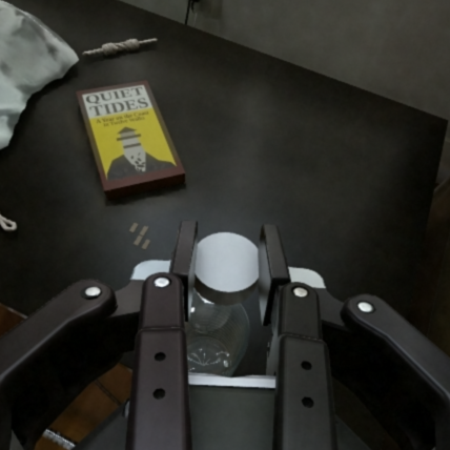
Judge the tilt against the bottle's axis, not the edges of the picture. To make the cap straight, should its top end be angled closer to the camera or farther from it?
It should be angled closer to the camera.

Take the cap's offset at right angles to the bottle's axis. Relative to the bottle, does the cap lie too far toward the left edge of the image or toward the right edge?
It lies too far toward the right edge.
